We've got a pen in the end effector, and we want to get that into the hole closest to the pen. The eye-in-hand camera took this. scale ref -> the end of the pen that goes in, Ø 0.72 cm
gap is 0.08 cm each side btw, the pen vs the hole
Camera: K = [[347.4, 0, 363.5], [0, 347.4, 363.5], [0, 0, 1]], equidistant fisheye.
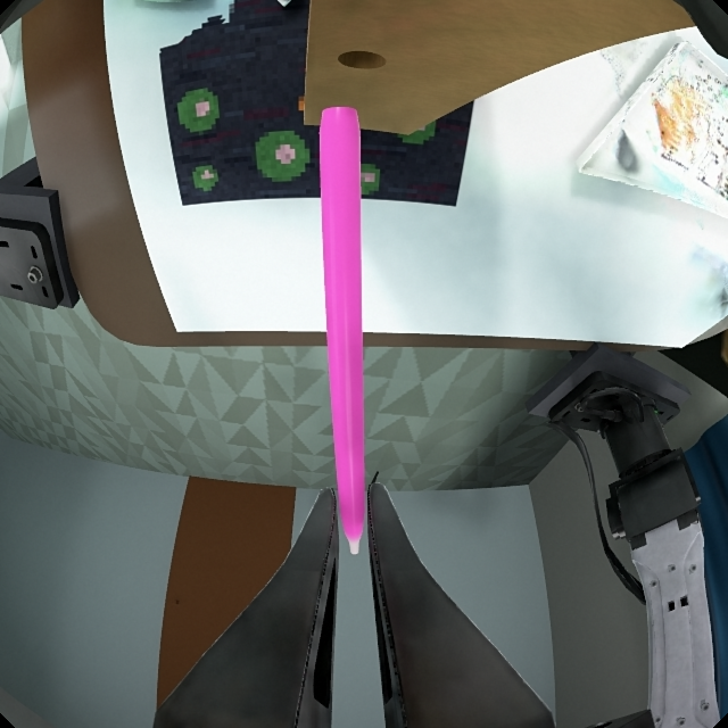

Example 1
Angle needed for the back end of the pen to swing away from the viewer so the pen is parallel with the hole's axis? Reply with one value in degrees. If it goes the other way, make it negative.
-1.3
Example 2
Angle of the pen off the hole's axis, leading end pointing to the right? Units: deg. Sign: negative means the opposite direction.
-5.1
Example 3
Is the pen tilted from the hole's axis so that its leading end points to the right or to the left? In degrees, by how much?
Left, 5.1°
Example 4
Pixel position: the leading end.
(339, 110)
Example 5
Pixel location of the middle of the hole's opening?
(362, 60)
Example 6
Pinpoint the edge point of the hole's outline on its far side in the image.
(360, 68)
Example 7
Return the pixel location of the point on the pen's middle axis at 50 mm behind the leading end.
(345, 362)
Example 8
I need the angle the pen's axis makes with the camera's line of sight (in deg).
75.5°
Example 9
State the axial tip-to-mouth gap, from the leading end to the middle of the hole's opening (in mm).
11.1 mm
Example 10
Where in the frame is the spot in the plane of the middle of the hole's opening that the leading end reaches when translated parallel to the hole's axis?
(344, 58)
